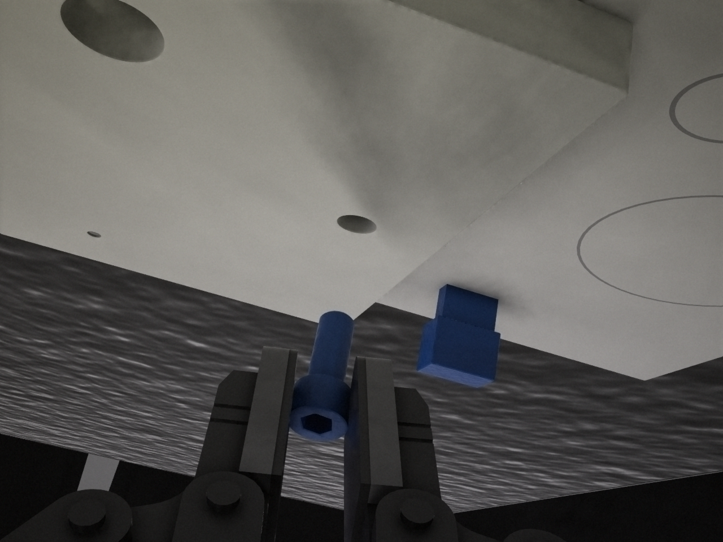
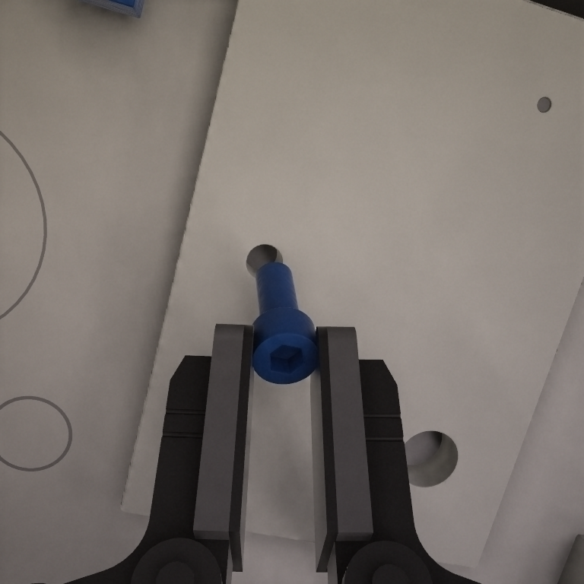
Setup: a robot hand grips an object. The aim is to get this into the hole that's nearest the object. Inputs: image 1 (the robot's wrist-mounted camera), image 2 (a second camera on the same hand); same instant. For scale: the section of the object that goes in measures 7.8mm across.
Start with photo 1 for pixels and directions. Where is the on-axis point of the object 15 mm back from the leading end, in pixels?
(326, 376)
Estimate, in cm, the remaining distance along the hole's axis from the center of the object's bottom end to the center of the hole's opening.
2.28 cm
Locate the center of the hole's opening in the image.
(356, 225)
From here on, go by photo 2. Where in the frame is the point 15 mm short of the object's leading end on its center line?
(280, 319)
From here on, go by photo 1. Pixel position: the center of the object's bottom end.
(337, 321)
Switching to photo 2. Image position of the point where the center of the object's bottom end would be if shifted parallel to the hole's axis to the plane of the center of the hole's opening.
(264, 255)
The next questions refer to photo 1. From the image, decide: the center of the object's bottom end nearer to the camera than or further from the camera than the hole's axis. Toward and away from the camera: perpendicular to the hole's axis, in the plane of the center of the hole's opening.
further
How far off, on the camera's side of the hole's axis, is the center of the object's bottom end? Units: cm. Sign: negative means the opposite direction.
-0.17
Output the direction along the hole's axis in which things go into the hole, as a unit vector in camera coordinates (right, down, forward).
[0.18, -0.91, 0.37]
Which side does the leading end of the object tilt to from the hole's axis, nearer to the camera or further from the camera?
further
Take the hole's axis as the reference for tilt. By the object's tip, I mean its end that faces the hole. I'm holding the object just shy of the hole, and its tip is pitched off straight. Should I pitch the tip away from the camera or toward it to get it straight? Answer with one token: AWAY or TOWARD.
TOWARD
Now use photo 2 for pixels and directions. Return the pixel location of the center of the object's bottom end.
(273, 276)
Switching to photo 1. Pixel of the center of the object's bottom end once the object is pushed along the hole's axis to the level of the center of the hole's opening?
(356, 228)
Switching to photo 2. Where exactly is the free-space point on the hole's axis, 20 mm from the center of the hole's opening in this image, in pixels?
(272, 281)
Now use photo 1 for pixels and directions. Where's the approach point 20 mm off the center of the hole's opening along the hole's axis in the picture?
(340, 307)
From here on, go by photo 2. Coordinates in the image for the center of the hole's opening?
(264, 262)
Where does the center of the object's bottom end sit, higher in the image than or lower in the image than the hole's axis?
higher
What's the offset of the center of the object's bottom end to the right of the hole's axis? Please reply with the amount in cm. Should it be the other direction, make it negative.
0.00
